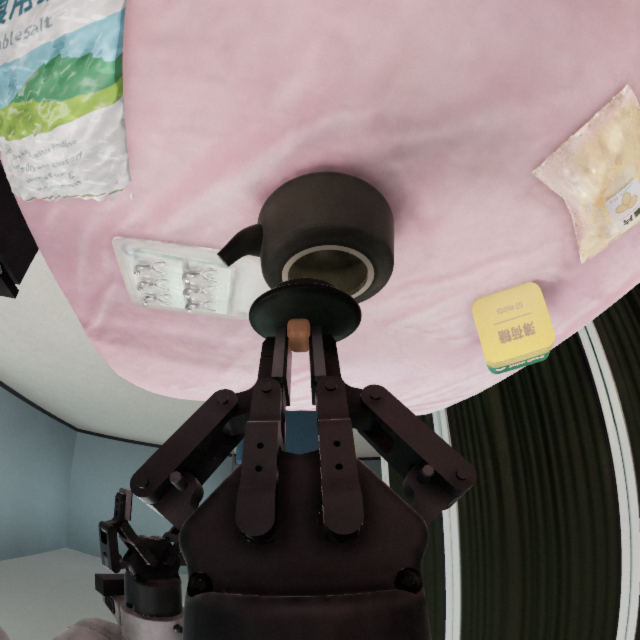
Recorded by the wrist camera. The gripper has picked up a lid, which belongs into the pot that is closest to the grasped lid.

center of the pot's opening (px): x=328, y=277
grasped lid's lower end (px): x=305, y=301
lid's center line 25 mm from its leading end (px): x=305, y=341
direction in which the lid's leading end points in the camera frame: [-0.03, -0.85, 0.53]
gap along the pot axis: 25 mm
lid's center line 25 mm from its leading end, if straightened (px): x=304, y=341
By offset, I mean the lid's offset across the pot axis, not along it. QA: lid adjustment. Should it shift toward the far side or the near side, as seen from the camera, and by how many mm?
Far side, 11 mm
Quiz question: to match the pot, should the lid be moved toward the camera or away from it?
Away from it
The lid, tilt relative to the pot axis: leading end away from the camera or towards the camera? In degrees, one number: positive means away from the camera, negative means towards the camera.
1
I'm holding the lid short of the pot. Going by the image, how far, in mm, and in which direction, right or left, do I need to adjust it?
14 mm, right
